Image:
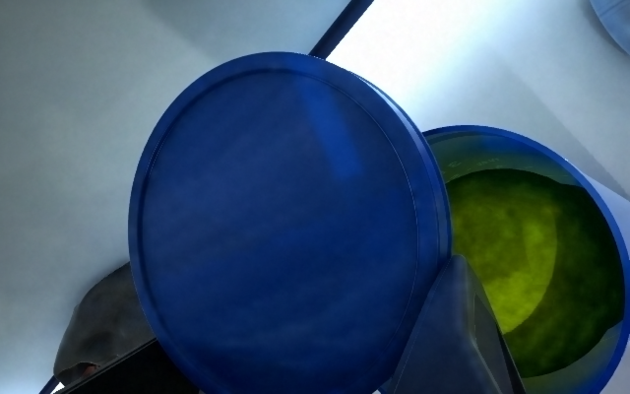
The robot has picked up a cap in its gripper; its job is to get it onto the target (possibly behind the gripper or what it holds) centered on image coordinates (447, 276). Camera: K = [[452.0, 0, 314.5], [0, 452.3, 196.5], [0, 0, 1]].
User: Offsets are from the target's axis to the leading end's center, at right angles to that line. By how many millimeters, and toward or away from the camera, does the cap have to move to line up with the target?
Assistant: 26.5 mm toward the camera.

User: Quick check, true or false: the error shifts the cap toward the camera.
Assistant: False

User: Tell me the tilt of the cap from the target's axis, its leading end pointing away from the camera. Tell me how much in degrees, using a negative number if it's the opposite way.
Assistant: 11

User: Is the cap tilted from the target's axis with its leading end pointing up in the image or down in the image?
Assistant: Up
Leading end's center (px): (279, 232)
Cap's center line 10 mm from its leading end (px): (254, 235)
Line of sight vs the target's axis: 24 degrees
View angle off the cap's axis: 32 degrees
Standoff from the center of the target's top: 31.3 mm
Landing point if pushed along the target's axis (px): (355, 233)
